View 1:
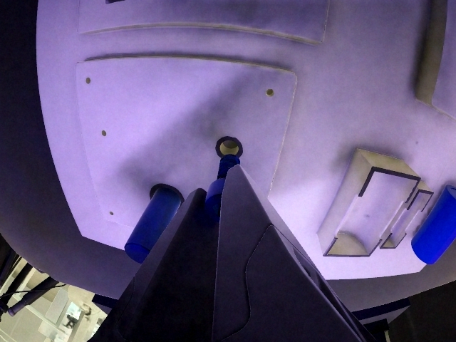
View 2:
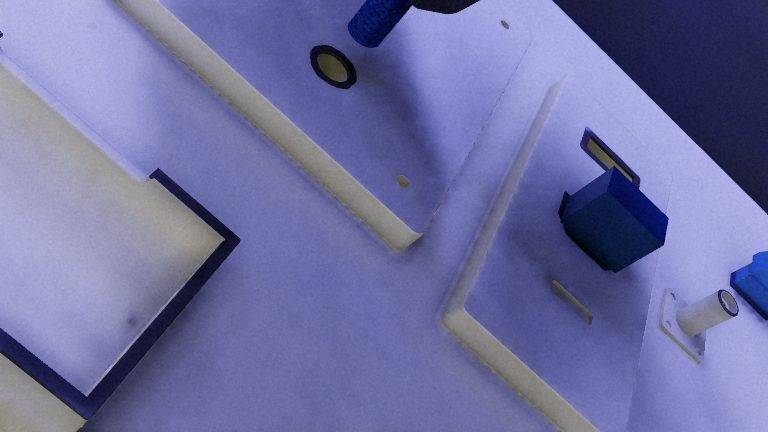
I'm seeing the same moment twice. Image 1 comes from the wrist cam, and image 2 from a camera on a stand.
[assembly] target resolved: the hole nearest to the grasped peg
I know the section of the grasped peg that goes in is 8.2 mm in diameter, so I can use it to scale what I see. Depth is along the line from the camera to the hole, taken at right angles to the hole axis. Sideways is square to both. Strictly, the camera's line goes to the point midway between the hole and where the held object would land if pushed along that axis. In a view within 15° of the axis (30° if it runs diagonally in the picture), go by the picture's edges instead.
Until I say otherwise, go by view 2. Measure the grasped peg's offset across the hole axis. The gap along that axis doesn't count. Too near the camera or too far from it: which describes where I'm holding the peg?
Too near the camera.
